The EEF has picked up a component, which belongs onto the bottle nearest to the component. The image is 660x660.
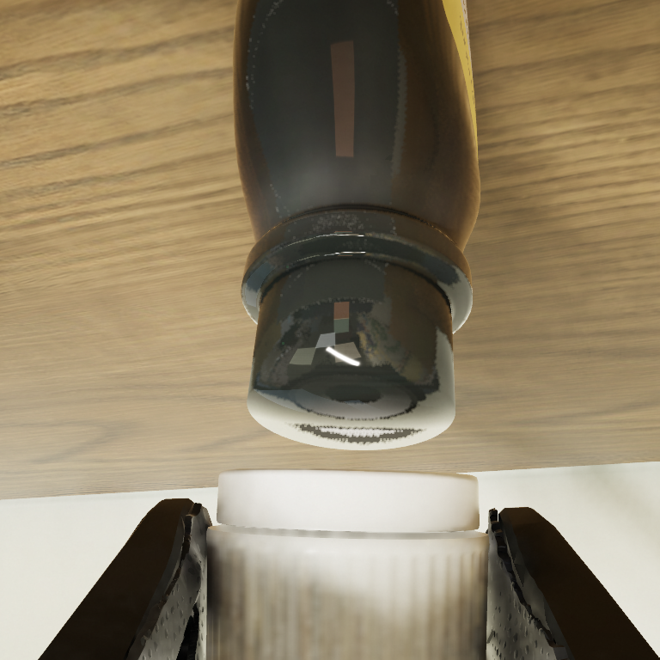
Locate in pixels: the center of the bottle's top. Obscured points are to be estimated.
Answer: (350, 413)
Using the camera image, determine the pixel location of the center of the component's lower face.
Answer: (348, 473)
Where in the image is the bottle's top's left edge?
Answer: (246, 407)
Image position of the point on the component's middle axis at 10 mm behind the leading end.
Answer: (346, 566)
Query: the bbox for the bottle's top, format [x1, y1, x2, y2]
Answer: [246, 364, 456, 450]
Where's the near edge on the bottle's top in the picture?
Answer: (352, 364)
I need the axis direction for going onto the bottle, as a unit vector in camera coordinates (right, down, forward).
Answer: [0.06, -0.86, 0.51]
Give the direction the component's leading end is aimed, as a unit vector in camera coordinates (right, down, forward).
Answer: [0.02, -0.97, 0.24]
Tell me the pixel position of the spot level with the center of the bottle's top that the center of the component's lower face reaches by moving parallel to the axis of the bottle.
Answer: (350, 419)
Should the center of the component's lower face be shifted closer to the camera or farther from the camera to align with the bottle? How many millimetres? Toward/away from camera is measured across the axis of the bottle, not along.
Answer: 1.8 mm closer
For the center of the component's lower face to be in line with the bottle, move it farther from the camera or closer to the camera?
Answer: closer
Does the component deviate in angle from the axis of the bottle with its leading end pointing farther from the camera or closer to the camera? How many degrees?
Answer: 17° closer
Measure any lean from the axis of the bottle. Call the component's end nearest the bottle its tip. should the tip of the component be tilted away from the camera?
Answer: yes
